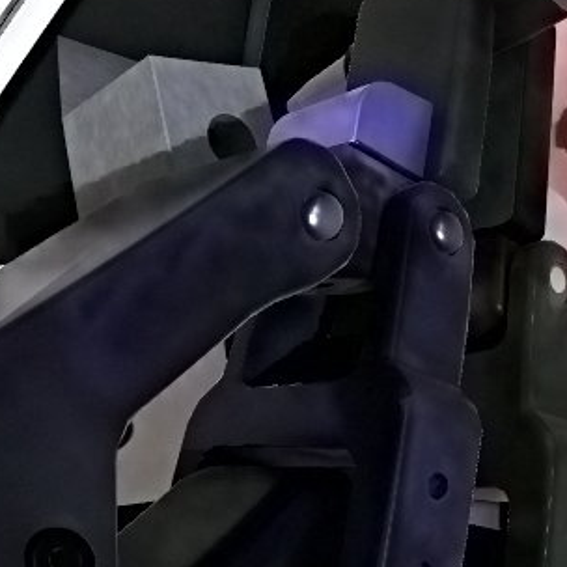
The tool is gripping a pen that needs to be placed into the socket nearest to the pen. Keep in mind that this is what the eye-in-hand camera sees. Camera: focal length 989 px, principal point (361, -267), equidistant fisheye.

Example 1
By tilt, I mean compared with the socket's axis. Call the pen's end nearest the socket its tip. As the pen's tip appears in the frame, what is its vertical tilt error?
Tip tilted up
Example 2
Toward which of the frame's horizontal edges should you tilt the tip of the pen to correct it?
Toward the bottom edge
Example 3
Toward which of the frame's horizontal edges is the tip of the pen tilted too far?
Toward the top edge
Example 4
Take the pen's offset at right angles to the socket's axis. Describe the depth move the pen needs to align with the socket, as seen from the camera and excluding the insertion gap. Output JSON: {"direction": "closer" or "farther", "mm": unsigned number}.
{"direction": "closer", "mm": 2.3}
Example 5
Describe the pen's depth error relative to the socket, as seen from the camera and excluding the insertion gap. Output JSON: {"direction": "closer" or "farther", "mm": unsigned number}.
{"direction": "farther", "mm": 2.3}
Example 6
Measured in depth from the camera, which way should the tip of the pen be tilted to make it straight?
Toward the camera
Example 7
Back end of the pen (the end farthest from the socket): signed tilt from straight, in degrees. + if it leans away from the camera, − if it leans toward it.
-1.6°
